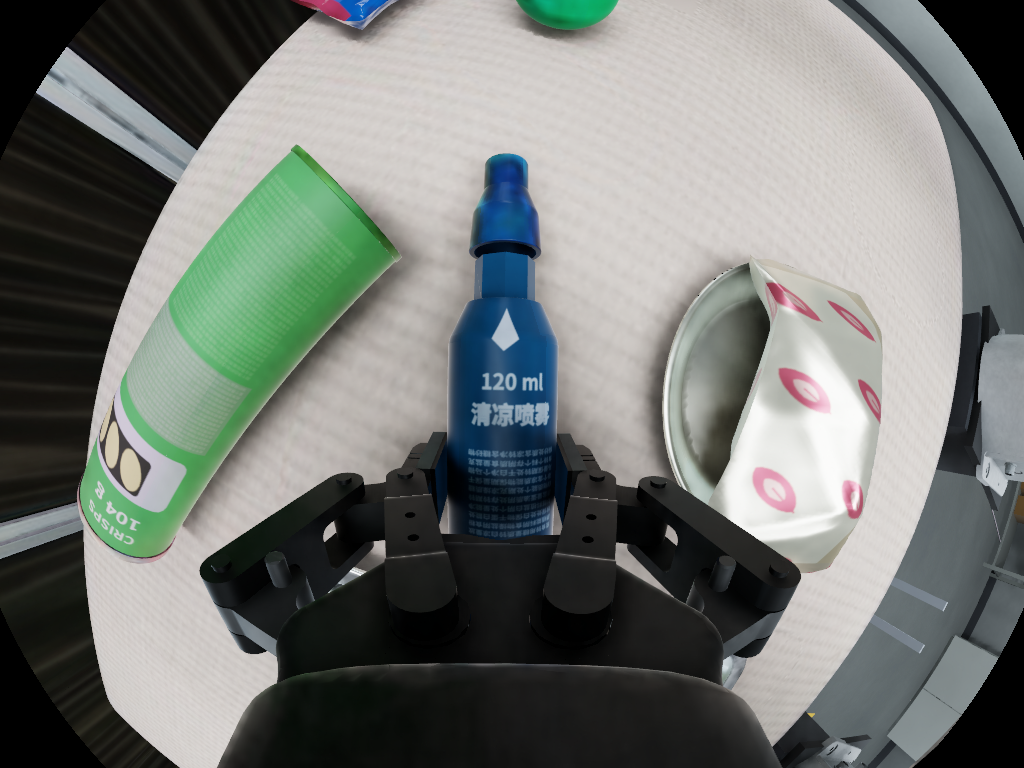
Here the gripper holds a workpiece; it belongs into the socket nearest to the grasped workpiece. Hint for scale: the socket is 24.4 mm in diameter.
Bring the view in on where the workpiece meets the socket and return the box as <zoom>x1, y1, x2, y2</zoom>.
<zoom>380, 130, 640, 390</zoom>
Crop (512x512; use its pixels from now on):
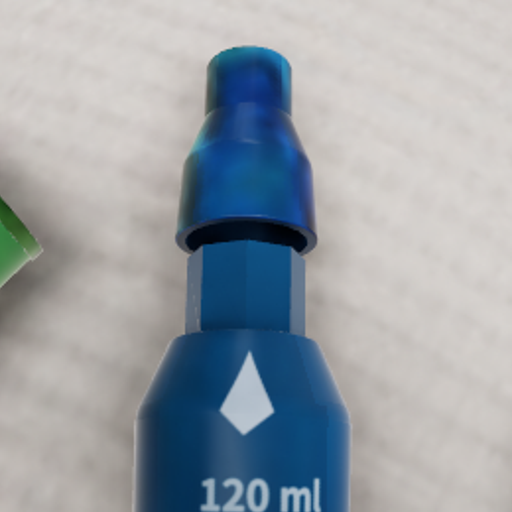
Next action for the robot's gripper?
Shift the workpiece 2 mm away from the camera. Then push it straight in.
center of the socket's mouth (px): (246, 242)
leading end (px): (246, 258)
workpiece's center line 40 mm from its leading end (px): (242, 457)
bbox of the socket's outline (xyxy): [186, 220, 307, 261]
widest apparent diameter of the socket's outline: 121 px
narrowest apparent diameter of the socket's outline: 40 px
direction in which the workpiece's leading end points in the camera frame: [0.02, -1.00, -0.01]
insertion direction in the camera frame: [0.01, -1.00, 0.01]
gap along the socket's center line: 4 mm
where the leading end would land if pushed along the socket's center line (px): (246, 239)
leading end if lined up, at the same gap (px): (246, 261)
